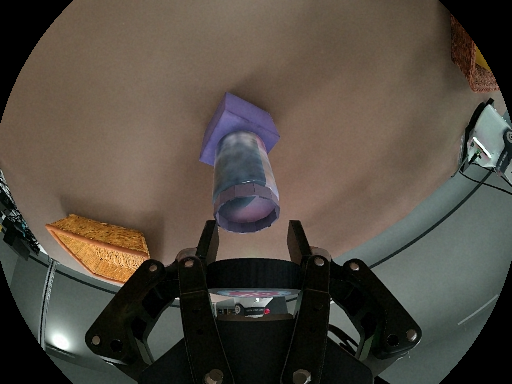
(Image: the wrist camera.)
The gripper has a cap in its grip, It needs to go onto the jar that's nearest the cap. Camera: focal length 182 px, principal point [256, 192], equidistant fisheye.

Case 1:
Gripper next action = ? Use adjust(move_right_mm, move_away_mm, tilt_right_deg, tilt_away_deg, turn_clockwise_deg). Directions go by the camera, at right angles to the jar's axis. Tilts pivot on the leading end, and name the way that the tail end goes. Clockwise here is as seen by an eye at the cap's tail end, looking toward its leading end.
adjust(0.1, 2.6, 7, -4, 0)
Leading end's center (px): [254, 270]
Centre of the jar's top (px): [247, 217]
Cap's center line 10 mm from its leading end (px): [253, 288]
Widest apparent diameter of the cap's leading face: 94 px
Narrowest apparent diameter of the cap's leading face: 22 px
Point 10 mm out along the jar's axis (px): [249, 229]
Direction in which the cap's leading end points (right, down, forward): [0.00, -0.79, 0.61]
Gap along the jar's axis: 0.0389 m
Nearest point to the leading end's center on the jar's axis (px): [254, 272]
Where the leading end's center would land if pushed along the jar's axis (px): [247, 214]
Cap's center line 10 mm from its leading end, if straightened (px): [256, 287]
